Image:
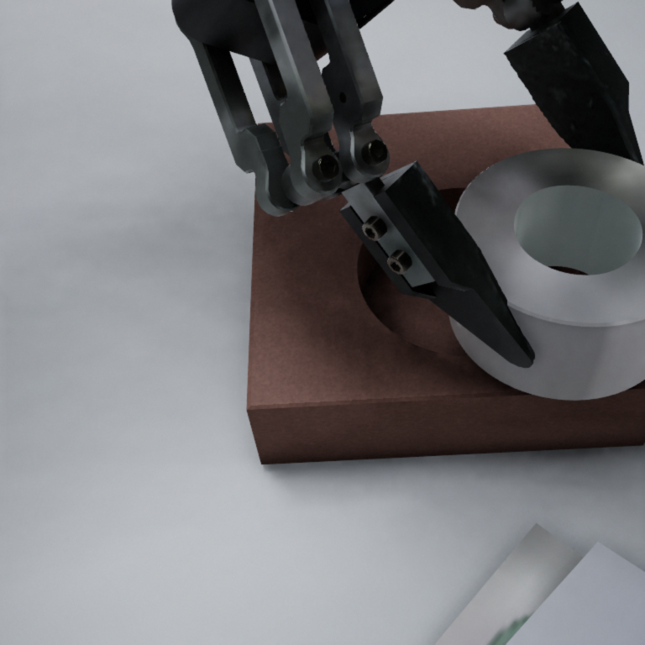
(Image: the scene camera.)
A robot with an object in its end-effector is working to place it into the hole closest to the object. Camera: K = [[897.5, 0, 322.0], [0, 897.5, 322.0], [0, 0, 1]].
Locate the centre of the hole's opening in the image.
x=467, y=265
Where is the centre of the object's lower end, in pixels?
x=559, y=308
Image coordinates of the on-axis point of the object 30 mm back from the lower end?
x=576, y=234
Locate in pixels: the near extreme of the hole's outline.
x=449, y=354
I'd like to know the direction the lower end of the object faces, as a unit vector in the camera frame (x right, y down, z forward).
[0.07, 0.61, 0.79]
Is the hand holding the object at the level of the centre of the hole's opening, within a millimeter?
Yes
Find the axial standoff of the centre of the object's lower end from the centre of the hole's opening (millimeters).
0.9 mm
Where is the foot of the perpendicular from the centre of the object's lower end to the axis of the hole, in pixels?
x=467, y=263
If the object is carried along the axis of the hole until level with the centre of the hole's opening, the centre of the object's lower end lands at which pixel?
x=559, y=309
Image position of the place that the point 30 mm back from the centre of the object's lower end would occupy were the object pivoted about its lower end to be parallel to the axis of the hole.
x=575, y=236
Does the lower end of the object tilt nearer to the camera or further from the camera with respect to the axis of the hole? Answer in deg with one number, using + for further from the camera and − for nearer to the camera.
-1
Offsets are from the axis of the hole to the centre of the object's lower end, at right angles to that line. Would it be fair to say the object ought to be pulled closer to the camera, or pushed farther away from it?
pushed
